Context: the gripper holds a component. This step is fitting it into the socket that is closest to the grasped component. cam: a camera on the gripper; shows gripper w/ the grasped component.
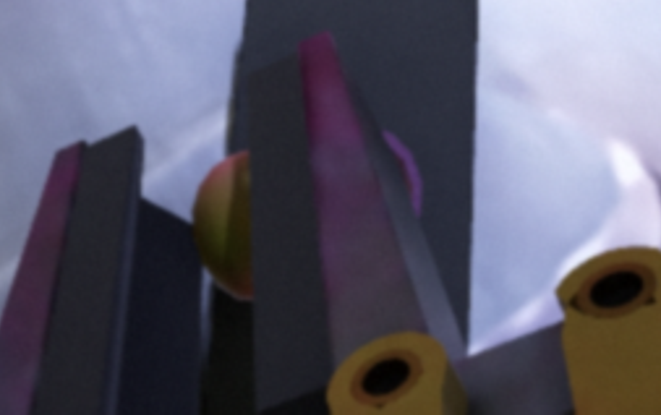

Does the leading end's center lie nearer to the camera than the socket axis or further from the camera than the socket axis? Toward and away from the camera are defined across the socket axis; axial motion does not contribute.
nearer
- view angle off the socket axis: 17°
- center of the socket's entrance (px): [351, 204]
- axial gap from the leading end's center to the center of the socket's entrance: 19 mm
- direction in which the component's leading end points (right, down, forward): [0.21, 0.39, 0.90]
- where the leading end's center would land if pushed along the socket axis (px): [264, 262]
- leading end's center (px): [258, 227]
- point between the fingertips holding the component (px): [224, 165]

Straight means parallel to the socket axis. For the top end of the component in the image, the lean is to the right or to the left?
left

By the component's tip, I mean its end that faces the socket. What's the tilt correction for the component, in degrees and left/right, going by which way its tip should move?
5° left
